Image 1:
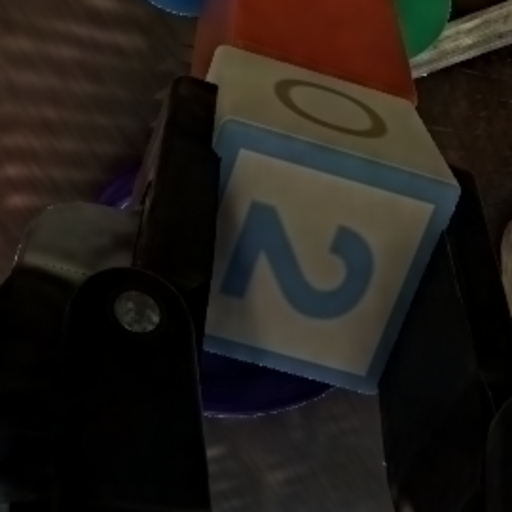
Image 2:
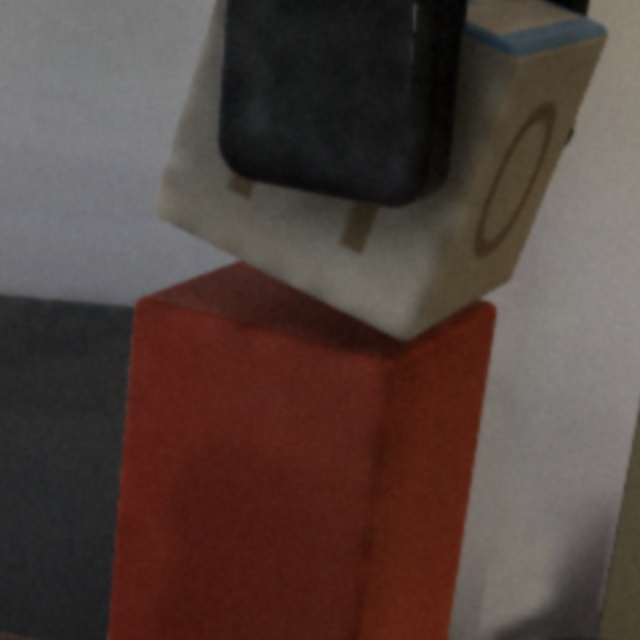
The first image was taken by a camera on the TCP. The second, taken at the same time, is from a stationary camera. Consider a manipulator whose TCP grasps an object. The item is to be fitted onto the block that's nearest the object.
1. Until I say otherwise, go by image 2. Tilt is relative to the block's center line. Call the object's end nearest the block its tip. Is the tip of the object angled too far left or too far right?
Too far left

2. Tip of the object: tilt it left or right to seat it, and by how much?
Right by 12°

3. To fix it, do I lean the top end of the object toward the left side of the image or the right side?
Left side

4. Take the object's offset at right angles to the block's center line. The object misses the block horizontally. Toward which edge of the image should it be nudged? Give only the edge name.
left

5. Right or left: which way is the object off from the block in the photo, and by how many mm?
Right, 0.9 mm

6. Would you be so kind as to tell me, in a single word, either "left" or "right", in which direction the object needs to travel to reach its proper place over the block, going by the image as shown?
left

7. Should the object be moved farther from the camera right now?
No

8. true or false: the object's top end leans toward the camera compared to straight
true

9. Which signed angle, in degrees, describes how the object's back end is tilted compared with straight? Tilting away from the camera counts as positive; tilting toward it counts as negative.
-5°

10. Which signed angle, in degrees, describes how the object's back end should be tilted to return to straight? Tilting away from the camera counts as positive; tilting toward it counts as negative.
+5°
